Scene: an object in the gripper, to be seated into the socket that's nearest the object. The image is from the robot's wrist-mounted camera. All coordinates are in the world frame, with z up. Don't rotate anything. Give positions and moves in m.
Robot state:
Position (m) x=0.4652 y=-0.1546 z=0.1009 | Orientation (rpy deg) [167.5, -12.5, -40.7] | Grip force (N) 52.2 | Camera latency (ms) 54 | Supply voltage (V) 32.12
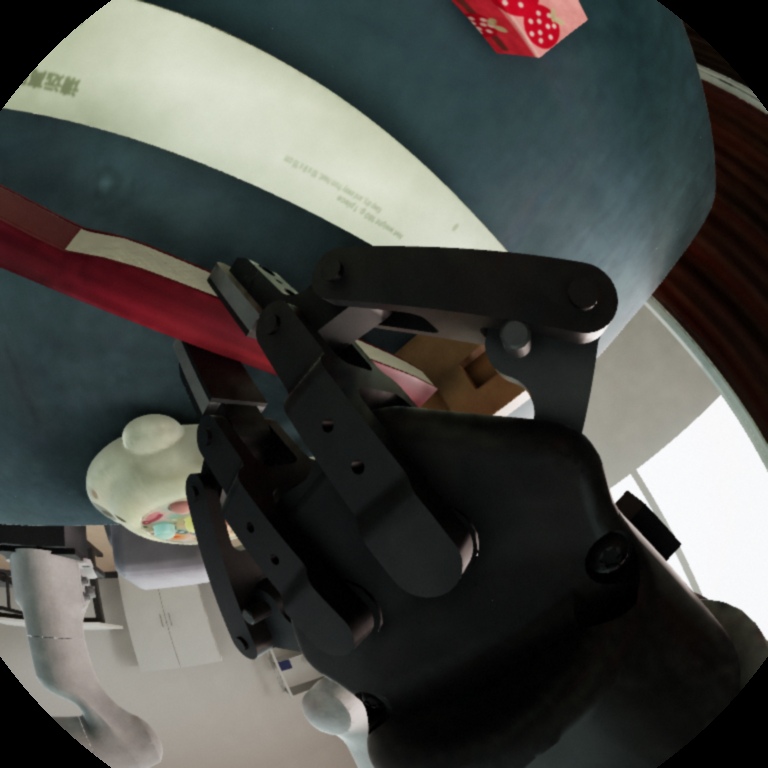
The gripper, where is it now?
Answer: x=0.4652 y=-0.1546 z=0.1009
